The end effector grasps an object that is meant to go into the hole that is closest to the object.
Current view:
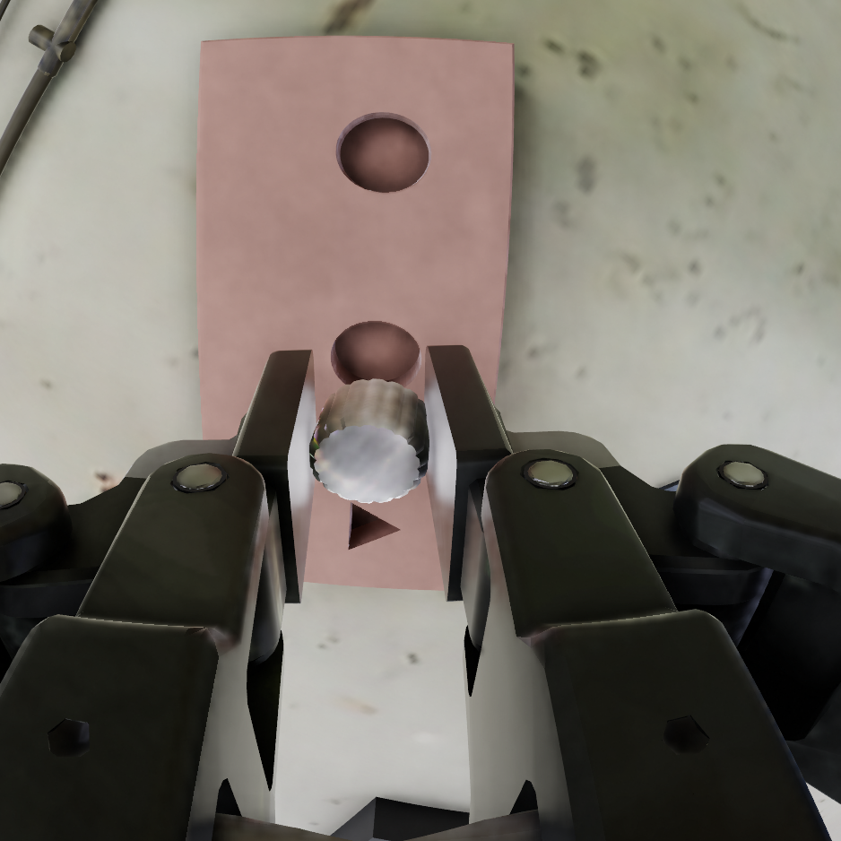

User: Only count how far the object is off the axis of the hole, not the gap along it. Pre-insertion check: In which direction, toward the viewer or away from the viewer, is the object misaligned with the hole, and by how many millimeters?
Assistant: Away from the viewer, 1.3 mm

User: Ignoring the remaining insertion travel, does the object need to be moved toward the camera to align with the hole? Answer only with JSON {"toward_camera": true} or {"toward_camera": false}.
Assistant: {"toward_camera": true}

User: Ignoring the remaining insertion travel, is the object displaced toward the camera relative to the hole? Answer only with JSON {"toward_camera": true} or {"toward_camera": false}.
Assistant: {"toward_camera": false}

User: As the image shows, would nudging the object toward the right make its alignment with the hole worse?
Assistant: Yes

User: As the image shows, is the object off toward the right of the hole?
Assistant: Yes

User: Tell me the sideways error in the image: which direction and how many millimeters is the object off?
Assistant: Right, 1.3 mm
